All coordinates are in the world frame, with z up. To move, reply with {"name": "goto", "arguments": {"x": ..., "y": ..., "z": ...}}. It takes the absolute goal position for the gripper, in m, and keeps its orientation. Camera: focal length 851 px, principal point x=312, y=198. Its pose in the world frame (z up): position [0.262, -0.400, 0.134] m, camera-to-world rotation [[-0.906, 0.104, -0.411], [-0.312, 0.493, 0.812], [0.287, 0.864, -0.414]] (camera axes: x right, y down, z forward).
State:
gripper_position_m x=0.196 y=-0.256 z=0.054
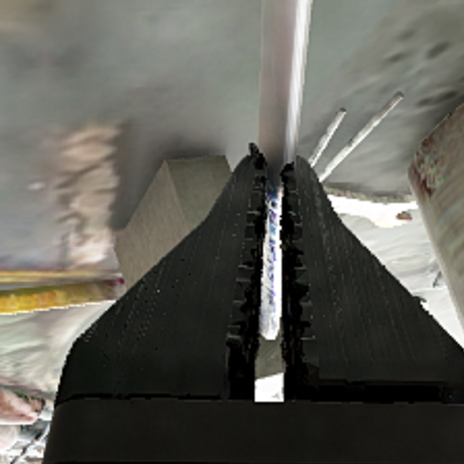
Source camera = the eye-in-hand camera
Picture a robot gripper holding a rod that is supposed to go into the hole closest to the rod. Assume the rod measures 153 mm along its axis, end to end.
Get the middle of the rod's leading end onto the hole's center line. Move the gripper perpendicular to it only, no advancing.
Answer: {"name": "goto", "arguments": {"x": 0.194, "y": -0.256, "z": 0.054}}
